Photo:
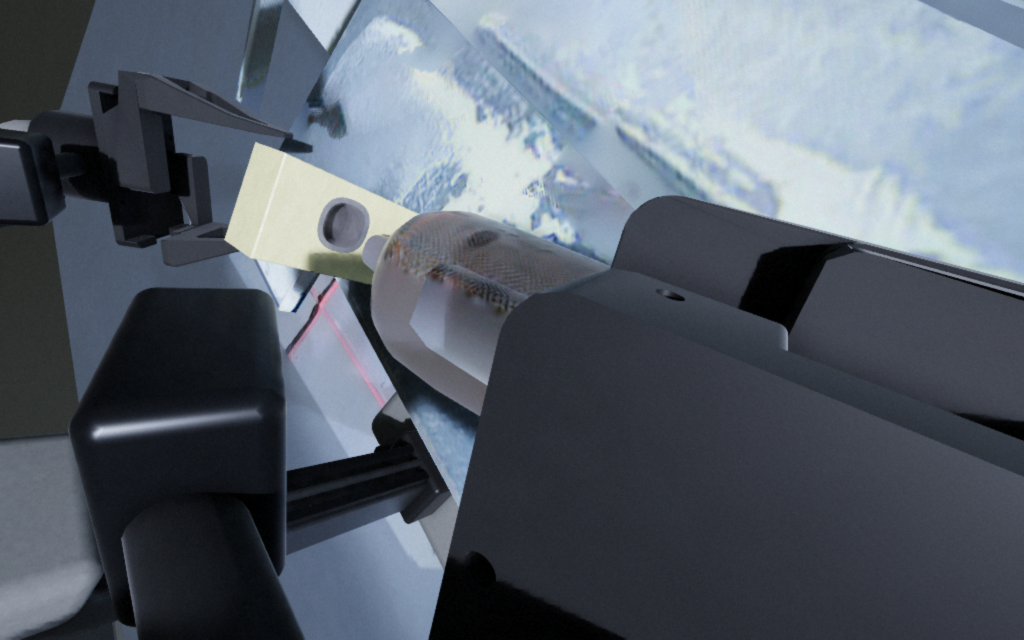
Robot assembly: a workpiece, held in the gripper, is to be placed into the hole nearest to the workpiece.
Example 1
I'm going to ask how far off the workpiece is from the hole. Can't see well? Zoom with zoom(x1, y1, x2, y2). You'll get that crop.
zoom(280, 160, 470, 350)
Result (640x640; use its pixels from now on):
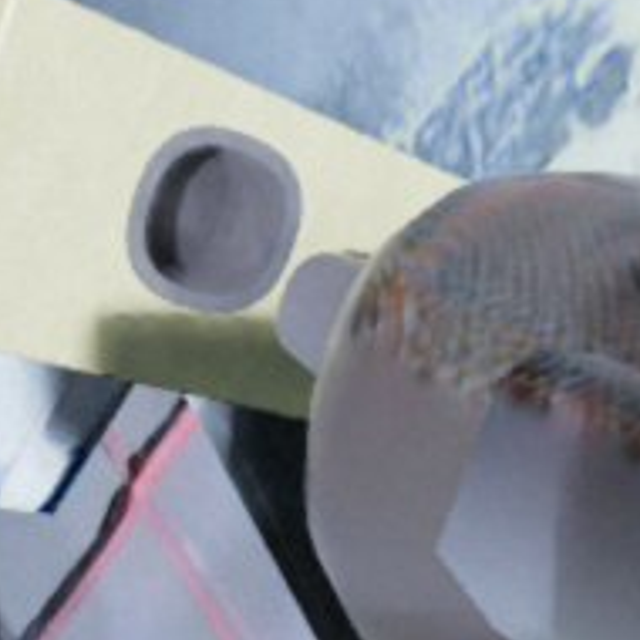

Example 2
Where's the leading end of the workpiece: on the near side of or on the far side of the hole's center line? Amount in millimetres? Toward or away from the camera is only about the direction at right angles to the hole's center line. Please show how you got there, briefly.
Leading end at [328, 308], hole at [218, 222]
Gap along the axis ≈ 16.0 mm
Pushed straight in, it lands at [264, 277]
Its miss has a component of 64.9 px to the far side
Scale that way ≈ 6.18 px/mm
Offset = 64.9 / 6.18 = 10.5 mm
So: 10.5 mm to the far side

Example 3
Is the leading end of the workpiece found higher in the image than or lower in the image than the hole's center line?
lower
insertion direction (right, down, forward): [-0.76, -0.38, 0.52]
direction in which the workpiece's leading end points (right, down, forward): [-0.77, -0.39, 0.51]
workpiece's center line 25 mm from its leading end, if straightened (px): [439, 364]
